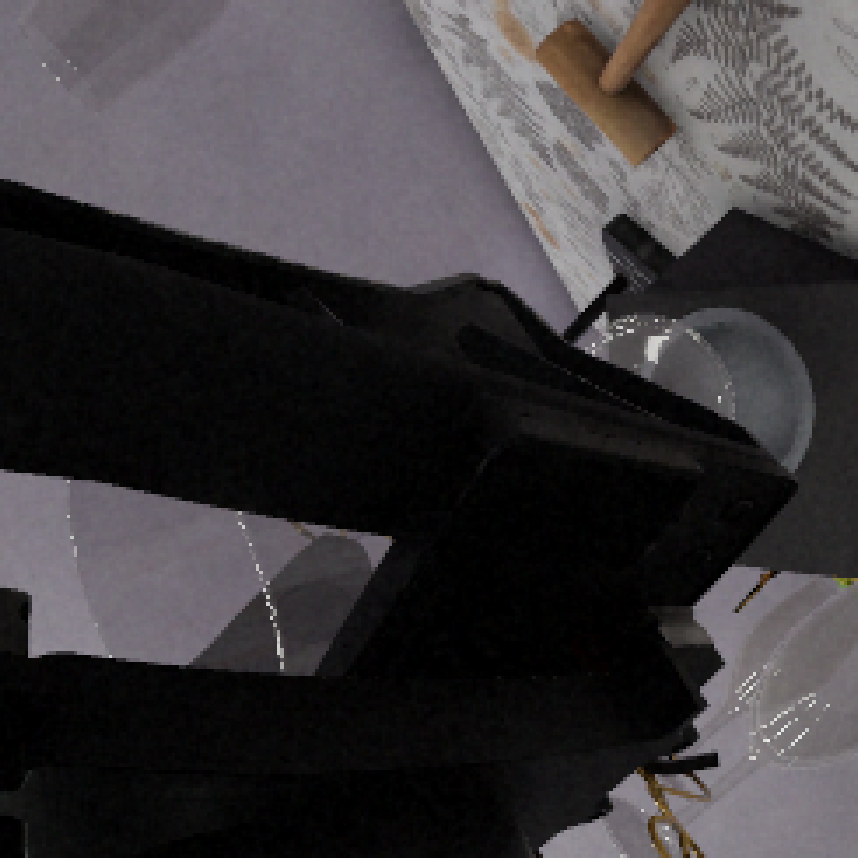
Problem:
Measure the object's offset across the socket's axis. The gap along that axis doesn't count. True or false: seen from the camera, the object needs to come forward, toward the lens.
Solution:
True
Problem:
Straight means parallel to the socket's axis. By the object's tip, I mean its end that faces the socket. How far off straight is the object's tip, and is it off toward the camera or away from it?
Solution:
9°, away from the camera
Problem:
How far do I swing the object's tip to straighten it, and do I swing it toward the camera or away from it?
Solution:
9°, toward the camera
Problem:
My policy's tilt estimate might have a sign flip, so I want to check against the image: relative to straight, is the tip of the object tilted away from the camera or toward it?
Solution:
The tip is tilted away from the camera.
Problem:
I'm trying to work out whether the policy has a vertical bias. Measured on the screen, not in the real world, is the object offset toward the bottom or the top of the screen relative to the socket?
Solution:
Top
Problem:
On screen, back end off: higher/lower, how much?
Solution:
Lower, 4°
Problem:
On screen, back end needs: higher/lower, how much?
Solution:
Higher, 4°
